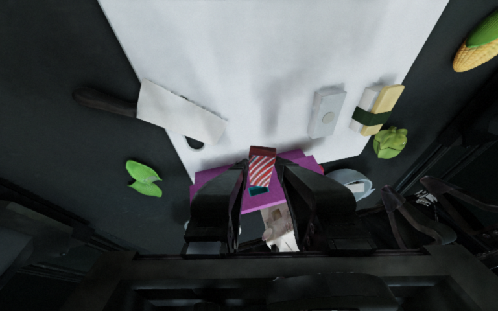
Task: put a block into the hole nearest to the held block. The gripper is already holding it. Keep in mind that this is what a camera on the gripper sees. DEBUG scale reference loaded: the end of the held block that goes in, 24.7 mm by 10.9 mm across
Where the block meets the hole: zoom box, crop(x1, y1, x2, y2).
crop(200, 120, 300, 220)
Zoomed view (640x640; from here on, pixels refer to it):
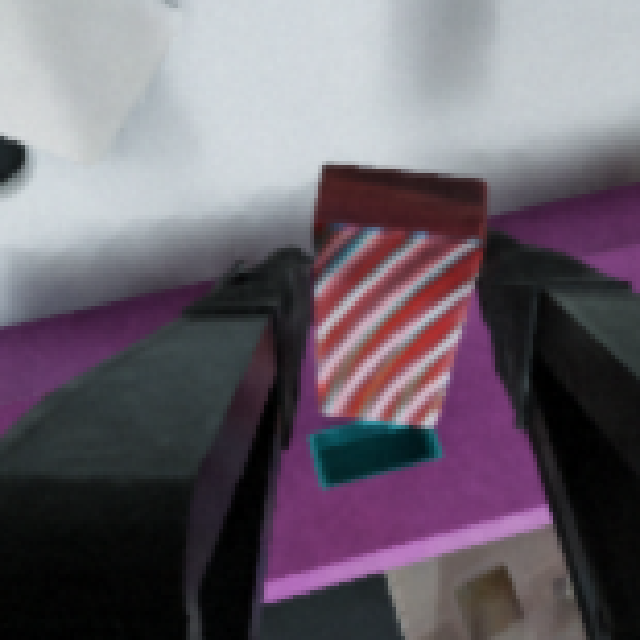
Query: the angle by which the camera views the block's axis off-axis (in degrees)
22 deg
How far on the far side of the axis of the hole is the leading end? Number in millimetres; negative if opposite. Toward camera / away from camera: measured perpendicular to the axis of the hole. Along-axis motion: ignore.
5
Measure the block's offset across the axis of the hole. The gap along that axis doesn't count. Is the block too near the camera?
No
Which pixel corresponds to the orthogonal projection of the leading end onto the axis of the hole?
x=375, y=420
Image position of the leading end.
x=378, y=397
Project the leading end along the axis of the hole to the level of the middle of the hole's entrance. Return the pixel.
x=377, y=424
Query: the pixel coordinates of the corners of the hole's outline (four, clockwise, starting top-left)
x=312, y=435, x=421, y=407, x=437, y=456, x=325, y=486
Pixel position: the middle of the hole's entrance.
x=374, y=446
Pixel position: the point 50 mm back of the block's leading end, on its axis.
x=391, y=284
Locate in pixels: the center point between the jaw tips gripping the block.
x=390, y=258
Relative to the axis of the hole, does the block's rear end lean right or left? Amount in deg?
Right, 1 deg
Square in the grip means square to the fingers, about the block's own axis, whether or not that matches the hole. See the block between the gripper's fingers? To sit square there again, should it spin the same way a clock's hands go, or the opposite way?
It should spin the opposite way to a clock's hands, by 9°.
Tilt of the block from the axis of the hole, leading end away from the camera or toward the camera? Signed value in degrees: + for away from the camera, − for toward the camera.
-1
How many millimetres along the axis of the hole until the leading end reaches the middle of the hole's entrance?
Hard to tell from this far: about 0 to 23 mm. A closer look would settle it.
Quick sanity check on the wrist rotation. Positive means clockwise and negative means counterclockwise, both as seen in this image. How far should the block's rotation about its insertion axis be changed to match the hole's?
-22°
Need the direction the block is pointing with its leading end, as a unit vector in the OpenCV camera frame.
[0.01, 0.53, 0.85]
